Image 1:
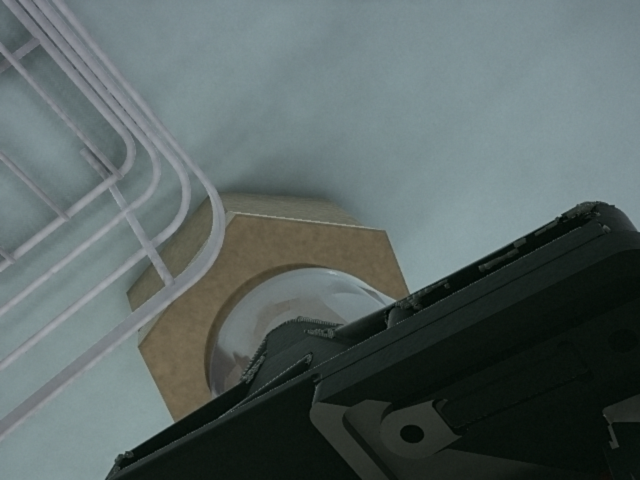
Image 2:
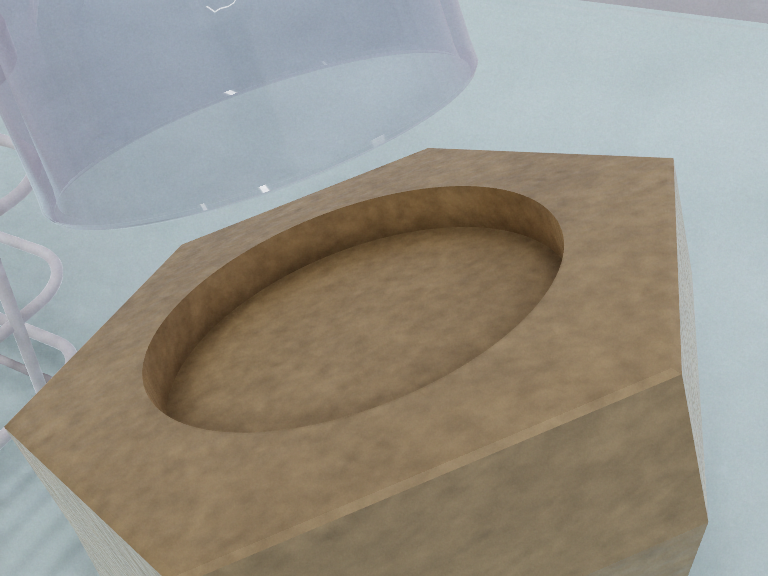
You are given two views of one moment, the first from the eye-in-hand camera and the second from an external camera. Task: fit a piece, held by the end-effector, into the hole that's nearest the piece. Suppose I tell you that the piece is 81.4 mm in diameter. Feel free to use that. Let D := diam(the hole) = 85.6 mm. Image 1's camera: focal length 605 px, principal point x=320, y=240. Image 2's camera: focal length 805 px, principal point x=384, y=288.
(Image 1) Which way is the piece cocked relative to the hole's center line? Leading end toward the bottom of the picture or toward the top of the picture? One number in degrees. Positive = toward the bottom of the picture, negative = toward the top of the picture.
0.7
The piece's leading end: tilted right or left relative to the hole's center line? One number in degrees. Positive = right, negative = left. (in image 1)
-1.5
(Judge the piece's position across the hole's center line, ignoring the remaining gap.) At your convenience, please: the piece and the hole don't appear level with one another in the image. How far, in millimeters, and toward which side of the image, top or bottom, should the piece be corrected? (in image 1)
Toward the bottom, 4.5 mm
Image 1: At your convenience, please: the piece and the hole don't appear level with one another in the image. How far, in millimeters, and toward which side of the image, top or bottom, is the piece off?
Toward the top, 4.5 mm
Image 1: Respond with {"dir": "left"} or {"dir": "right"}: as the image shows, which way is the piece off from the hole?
{"dir": "left"}
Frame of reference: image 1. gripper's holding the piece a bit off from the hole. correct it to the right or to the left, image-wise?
to the right
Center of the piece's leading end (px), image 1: x=310, y=367
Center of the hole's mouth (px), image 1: x=297, y=355
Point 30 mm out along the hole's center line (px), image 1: x=315, y=374
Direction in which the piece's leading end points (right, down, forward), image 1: [-0.30, -0.07, 0.95]
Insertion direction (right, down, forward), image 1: [-0.27, -0.09, 0.96]
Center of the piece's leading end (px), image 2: x=263, y=130
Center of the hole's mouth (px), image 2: x=346, y=286
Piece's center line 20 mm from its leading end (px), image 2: x=221, y=21
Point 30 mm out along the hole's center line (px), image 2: x=292, y=146
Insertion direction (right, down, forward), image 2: [0.31, 0.84, 0.45]
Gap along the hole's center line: 33.8 mm
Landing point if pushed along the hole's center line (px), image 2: x=325, y=285
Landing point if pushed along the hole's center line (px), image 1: x=291, y=346
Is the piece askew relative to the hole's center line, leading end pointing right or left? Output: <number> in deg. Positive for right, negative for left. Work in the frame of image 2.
-1.4
